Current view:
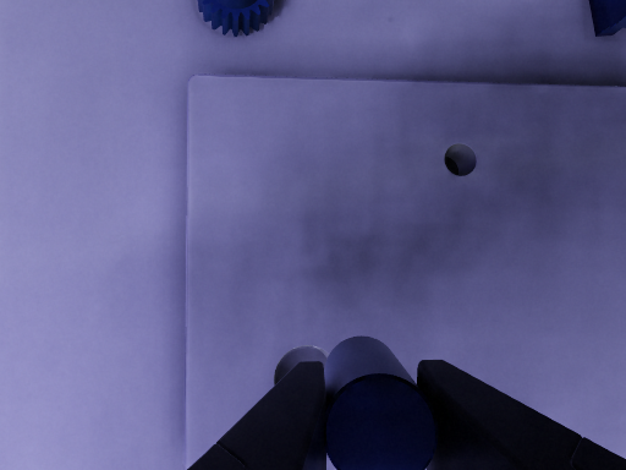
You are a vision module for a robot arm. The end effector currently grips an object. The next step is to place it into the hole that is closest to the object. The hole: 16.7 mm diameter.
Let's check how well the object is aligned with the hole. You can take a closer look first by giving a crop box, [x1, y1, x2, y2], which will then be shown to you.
[220, 170, 520, 470]
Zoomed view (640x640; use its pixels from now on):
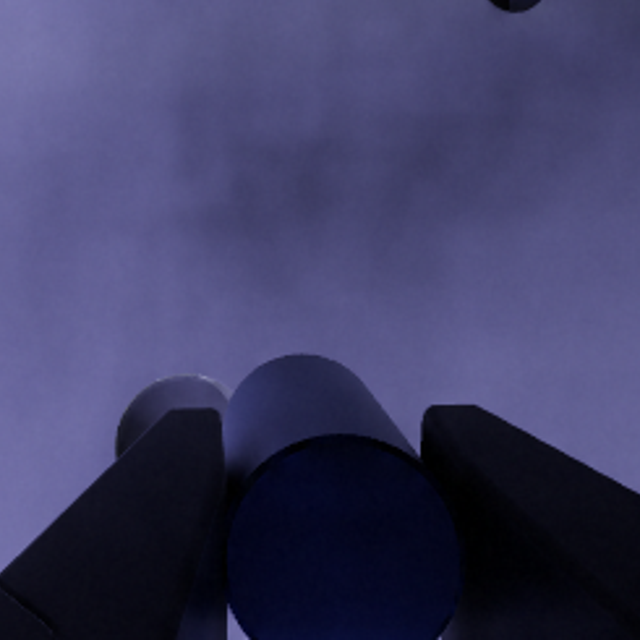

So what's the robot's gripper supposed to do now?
Swing the object's tail end 8.2 degrees right and 4.7 degrees toward the top of the picture, pivoting on its leading end. Shift the object 8.6 mm left and 3.7 mm toward the bottom of the picture. Then guide it straight in.

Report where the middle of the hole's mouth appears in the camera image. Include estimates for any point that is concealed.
[186, 446]

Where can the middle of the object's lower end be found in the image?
[302, 433]

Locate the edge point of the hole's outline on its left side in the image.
[115, 447]

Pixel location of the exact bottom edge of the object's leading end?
[302, 513]

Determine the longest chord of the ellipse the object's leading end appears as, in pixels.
160 px

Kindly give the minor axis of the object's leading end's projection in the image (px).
158 px

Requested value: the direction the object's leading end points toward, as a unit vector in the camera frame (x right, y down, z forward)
[0.02, 0.05, 1.00]

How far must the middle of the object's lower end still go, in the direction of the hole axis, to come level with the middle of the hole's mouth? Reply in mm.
Hard to tell when looking along the axis: probably 24 to 42 mm. A look from the side would help.

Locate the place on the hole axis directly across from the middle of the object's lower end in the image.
[218, 472]

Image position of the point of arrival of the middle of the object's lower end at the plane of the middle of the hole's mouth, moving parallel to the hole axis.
[256, 414]

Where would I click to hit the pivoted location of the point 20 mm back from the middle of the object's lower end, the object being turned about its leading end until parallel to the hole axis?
[347, 452]
